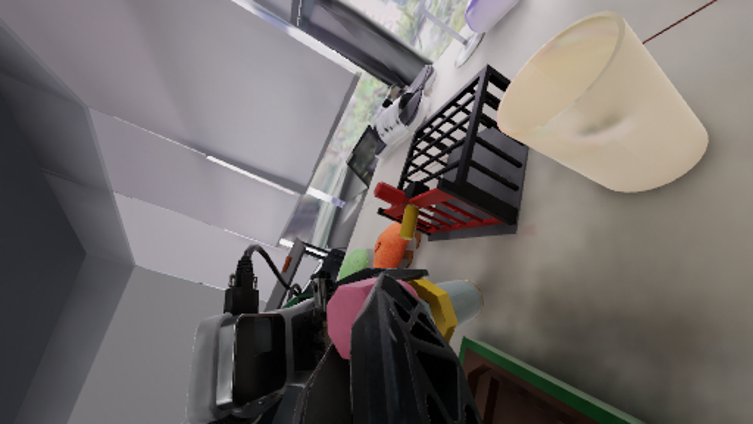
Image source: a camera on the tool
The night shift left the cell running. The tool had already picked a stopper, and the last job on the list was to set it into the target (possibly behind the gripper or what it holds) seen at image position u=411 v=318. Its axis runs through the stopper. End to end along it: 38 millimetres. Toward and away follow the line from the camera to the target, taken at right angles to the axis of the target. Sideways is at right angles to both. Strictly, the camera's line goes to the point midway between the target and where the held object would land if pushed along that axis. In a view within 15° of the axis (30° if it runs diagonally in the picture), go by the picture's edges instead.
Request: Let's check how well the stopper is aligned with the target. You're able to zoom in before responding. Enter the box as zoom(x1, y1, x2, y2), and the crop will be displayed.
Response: zoom(310, 230, 480, 400)
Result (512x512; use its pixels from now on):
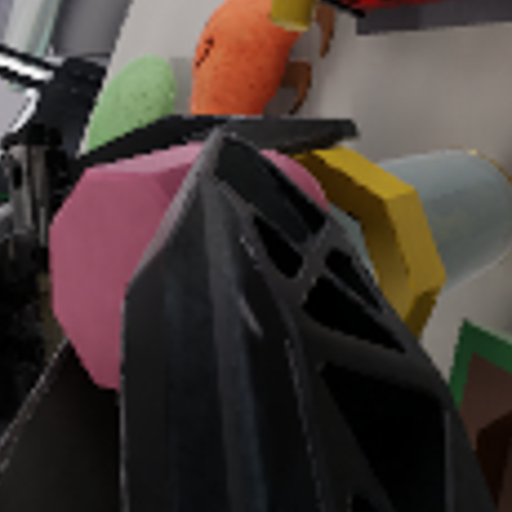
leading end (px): (281,214)
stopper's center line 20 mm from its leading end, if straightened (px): (208,232)
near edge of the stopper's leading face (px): (330,197)
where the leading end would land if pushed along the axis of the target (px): (297,210)
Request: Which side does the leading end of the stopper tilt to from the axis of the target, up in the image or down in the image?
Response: up
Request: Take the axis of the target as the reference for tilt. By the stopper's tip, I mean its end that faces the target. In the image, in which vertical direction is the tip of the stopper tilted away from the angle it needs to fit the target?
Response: Up
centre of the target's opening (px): (305,267)
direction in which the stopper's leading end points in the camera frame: [0.62, 0.06, 0.78]
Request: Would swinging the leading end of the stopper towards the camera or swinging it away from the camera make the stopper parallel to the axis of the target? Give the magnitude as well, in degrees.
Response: 3 deg away
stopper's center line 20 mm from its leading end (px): (206,246)
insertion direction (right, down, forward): [0.60, 0.16, 0.78]
